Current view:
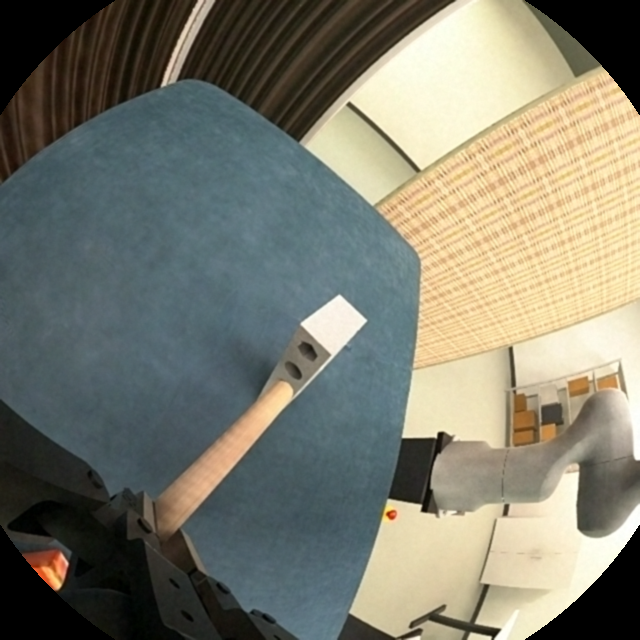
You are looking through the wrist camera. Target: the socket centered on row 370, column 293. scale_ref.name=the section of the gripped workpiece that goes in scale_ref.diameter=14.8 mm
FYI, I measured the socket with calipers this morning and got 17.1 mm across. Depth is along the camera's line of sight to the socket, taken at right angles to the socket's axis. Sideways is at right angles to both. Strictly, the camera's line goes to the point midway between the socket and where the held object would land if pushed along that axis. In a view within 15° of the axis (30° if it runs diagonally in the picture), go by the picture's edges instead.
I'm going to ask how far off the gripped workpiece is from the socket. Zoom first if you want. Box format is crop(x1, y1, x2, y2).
crop(220, 330, 370, 480)
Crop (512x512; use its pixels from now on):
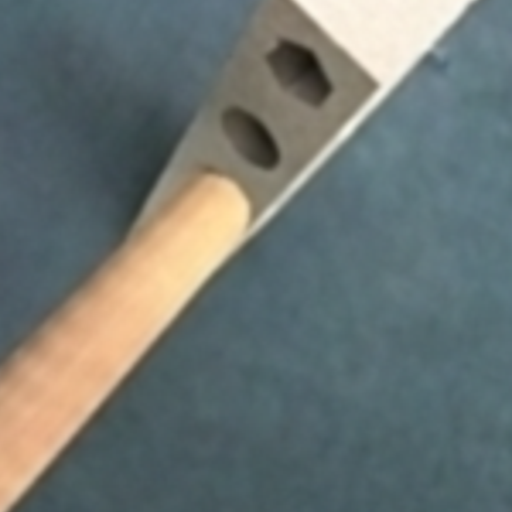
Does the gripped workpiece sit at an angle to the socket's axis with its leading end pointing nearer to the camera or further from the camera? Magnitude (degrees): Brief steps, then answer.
If it were straight, the gripped workpiece would be seen about 65° from end-on
It's seen about 44° from end-on
Its back end leans 65 - 44 = 21° nearer to the camera, so its leading end points further from the camera
So: 21° further
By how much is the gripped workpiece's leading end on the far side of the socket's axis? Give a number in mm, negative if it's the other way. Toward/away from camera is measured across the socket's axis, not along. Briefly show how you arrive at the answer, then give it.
Leading end at [220, 201], socket at [249, 138]
Gap along the axis ≈ 21.0 mm
Pushed straight in, it lands at [287, 139]
Its miss has a component of 27.1 px nearer to the camera
Scale that way ≈ 2.31 px/mm
Offset = 27.1 / 2.31 = 11.7 mm
So: -11.7
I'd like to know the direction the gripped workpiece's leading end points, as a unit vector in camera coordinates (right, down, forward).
[0.35, -0.31, 0.88]
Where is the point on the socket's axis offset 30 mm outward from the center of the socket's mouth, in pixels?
[154, 222]
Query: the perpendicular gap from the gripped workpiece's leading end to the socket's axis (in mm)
13.0
